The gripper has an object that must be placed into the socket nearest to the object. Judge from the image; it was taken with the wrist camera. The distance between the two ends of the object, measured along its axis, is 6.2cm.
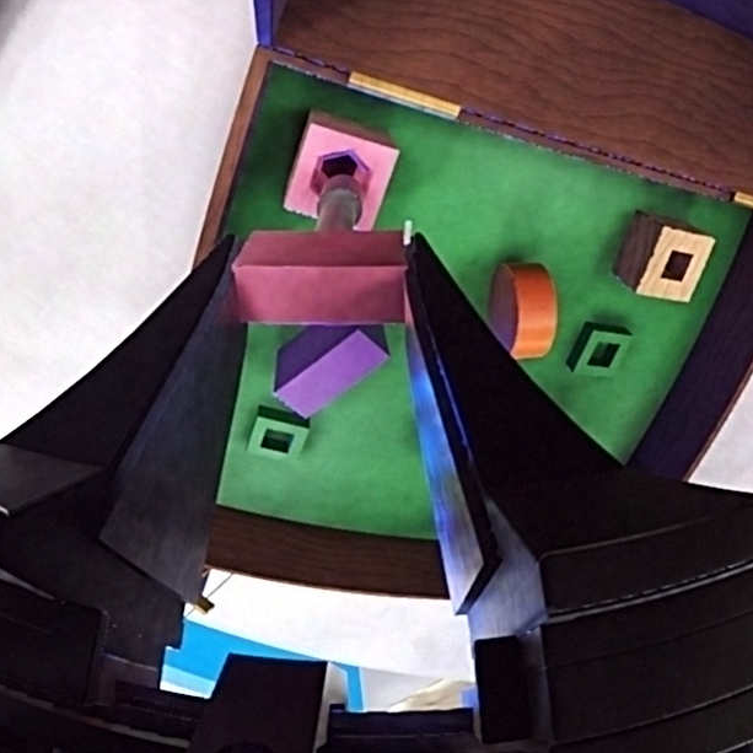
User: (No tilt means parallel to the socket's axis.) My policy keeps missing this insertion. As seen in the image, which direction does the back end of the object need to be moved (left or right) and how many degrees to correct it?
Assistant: Right, 6 degrees
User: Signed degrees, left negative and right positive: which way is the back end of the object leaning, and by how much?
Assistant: -6°
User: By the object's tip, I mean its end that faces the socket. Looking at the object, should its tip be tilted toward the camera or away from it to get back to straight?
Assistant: toward
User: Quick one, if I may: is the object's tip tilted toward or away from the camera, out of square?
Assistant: Away
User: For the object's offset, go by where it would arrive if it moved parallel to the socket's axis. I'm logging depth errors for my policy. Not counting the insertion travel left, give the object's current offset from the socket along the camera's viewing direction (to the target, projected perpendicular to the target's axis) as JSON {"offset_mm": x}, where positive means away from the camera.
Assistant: {"offset_mm": 1.9}
